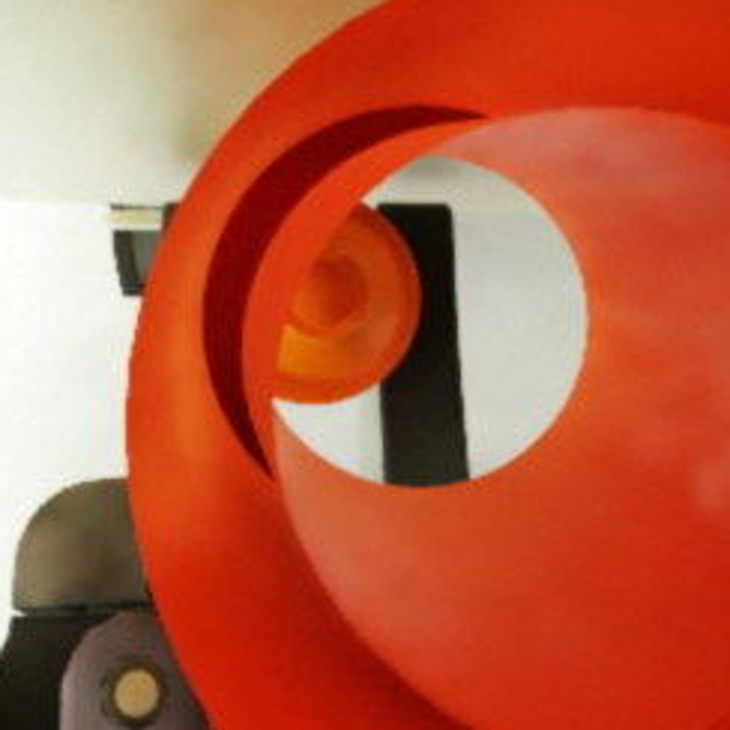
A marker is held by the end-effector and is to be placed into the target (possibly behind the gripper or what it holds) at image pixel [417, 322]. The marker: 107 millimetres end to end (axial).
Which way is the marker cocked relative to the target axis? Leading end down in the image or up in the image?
Up

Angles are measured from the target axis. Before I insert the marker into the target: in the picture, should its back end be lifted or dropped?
Lifted

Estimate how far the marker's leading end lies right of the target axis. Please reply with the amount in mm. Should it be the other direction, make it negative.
-2.1

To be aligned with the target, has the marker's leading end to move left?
No

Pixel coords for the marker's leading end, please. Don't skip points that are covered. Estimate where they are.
(326,292)

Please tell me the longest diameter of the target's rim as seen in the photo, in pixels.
335 px

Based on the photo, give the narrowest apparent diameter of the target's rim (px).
327 px

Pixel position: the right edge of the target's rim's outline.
(586,322)

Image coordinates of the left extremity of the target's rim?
(250,321)

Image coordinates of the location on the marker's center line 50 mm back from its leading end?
(298,302)

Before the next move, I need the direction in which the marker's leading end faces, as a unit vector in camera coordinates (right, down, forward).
[-0.03, -0.03, -1.00]

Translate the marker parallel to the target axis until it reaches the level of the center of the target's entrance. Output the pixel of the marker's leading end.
(360,325)

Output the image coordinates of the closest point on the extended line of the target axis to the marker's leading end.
(361,289)
